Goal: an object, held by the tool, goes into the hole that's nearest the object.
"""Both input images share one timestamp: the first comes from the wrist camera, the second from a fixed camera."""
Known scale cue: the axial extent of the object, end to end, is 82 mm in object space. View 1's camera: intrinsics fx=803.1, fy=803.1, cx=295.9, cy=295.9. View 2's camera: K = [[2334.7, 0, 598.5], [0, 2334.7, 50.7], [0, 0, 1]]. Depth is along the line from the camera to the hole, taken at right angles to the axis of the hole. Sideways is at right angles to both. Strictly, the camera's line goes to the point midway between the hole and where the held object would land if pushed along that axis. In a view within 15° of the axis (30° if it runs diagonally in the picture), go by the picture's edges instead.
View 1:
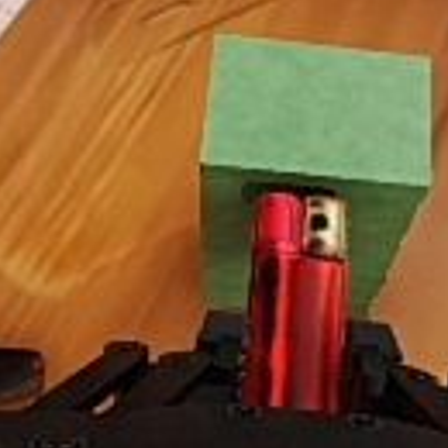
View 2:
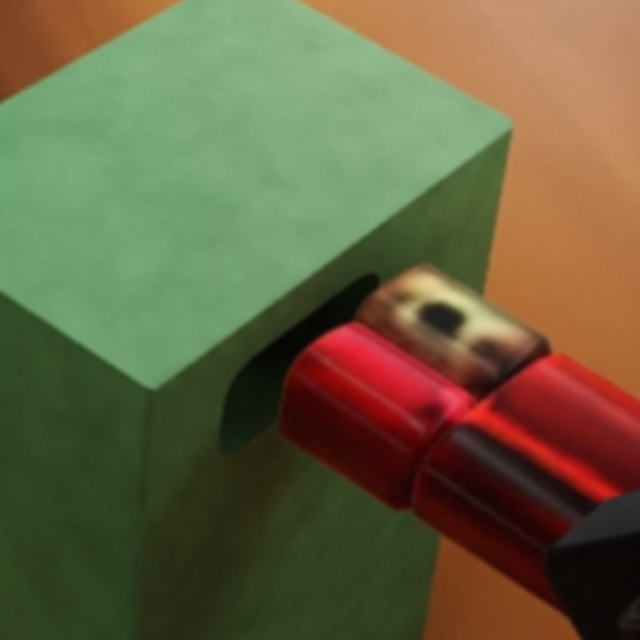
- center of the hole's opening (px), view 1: (288, 196)
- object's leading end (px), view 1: (302, 201)
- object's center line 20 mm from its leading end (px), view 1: (297, 280)
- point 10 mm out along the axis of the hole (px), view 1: (285, 234)
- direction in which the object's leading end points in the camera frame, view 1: [0.07, -0.91, 0.41]
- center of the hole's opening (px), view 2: (301, 360)
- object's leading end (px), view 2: (345, 338)
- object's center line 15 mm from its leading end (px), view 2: (475, 420)
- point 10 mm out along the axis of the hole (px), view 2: (387, 415)
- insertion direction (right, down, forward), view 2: [-0.82, -0.43, 0.38]
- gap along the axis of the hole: 2.2 mm
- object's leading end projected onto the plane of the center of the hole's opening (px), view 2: (326, 326)
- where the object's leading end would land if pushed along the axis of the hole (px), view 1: (303, 193)
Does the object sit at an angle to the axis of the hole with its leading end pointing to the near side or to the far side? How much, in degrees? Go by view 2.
1° to the far side
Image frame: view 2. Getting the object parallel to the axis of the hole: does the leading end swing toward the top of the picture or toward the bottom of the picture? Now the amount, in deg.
0°
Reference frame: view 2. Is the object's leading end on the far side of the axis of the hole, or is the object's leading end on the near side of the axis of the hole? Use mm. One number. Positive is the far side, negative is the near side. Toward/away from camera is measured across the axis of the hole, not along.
0.6
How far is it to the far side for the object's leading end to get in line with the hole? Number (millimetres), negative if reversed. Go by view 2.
-0.6
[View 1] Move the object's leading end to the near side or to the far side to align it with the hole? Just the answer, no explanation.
far side
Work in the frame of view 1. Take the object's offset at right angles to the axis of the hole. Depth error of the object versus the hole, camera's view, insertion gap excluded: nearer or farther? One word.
nearer
